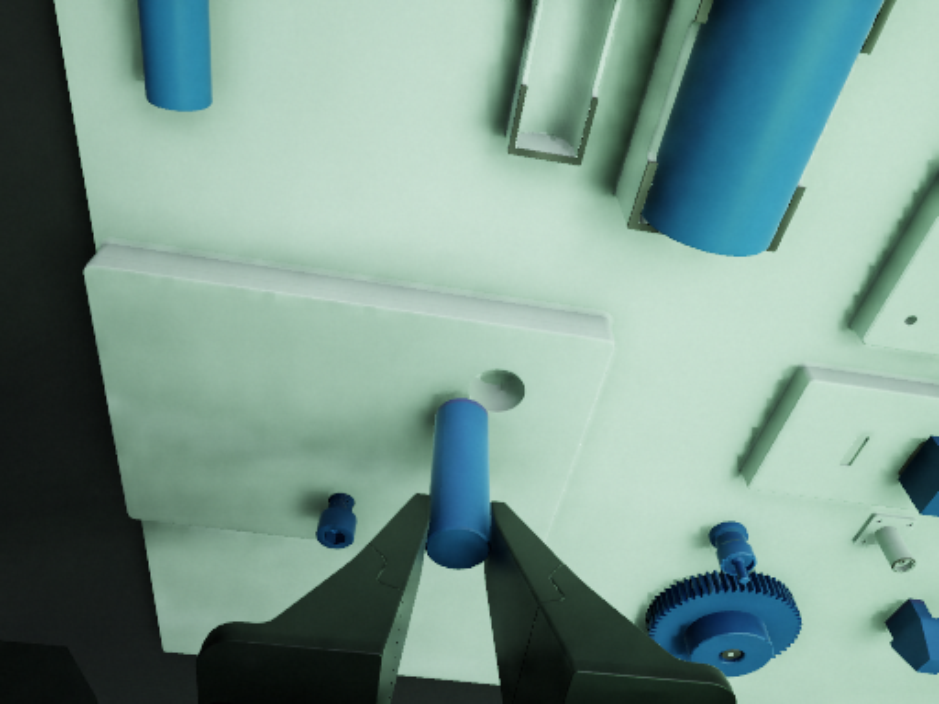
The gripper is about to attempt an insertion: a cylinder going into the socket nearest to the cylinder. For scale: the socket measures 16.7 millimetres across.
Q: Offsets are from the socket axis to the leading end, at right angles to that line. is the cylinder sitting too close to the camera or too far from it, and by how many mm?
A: too far from the camera, 4.1 mm
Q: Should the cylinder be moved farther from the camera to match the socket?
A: No
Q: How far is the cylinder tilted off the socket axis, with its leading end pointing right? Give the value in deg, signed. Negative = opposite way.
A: 0
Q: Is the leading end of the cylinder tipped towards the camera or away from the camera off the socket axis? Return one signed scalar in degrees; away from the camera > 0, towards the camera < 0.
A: 1
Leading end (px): x=461, y=417
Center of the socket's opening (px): x=496, y=391
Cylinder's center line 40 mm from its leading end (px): x=459, y=520
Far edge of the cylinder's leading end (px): x=462, y=437
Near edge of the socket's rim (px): x=497, y=369
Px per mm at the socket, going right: 3.3
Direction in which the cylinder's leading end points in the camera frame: [0.01, -0.58, 0.82]
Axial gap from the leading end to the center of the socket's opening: 7.4 mm
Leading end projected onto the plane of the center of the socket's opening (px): x=462, y=401
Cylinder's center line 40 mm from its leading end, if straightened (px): x=458, y=523
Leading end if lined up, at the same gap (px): x=497, y=407
